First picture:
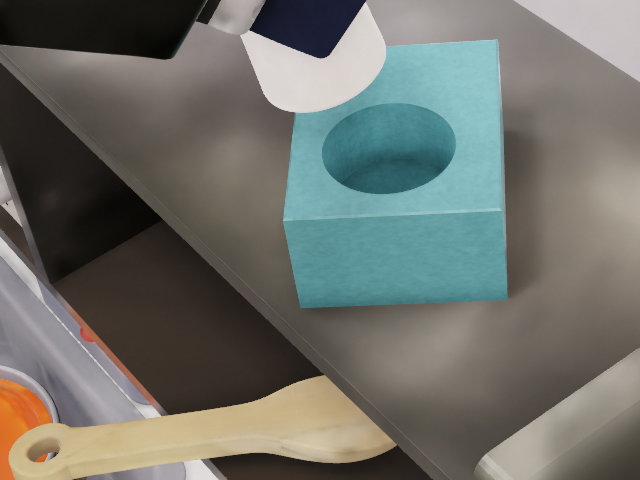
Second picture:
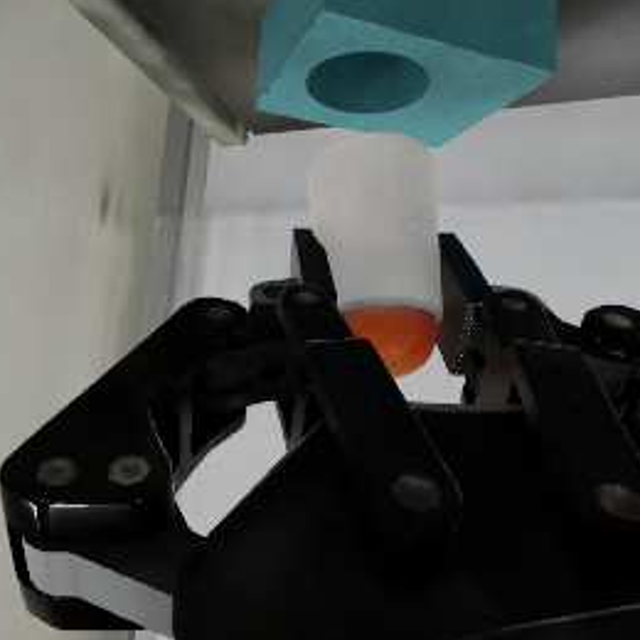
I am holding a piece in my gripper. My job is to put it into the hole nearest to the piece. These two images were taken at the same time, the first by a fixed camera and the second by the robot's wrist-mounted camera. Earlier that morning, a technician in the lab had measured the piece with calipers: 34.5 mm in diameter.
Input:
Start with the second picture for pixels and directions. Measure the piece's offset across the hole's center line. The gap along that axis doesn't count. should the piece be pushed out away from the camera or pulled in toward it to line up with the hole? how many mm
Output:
pushed out away from the camera, 14.0 mm
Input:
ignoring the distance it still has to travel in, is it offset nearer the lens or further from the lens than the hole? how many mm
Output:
nearer the lens, 14.0 mm
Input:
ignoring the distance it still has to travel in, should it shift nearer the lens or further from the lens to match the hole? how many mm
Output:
further from the lens, 14.0 mm
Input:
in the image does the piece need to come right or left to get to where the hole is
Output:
left
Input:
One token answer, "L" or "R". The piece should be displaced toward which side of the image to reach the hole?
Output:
L
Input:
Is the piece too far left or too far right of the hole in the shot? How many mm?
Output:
Right, 2.0 mm
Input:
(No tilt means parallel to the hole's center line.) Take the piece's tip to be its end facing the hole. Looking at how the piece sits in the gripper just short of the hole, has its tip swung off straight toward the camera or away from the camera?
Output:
Its tip has swung 11° away from the camera.
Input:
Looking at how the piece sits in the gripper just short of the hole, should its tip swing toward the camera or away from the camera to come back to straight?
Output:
Its tip should swing 11° toward the camera.
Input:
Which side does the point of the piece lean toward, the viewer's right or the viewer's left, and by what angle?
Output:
The viewer's left, 5°
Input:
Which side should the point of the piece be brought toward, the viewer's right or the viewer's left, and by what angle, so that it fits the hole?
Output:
The viewer's right, 5°
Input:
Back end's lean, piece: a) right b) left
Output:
a
